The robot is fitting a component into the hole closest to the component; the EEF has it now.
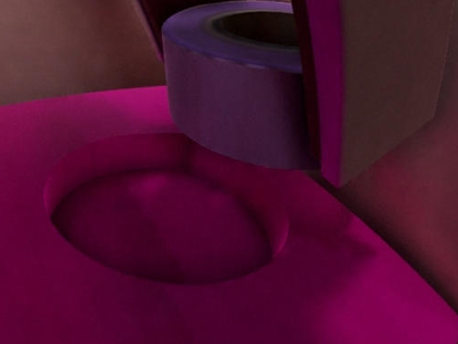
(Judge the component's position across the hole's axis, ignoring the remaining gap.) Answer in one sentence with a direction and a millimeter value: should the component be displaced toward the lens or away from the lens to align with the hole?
It should be displaced 15.0 mm toward the lens.

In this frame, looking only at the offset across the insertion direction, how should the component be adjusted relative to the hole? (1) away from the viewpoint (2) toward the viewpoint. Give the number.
2

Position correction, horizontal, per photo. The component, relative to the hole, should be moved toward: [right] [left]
Left

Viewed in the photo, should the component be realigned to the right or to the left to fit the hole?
Left

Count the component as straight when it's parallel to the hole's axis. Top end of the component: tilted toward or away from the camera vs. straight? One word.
toward

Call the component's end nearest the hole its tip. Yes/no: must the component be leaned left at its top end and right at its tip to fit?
no

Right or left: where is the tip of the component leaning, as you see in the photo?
right

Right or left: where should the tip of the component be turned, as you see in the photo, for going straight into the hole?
left
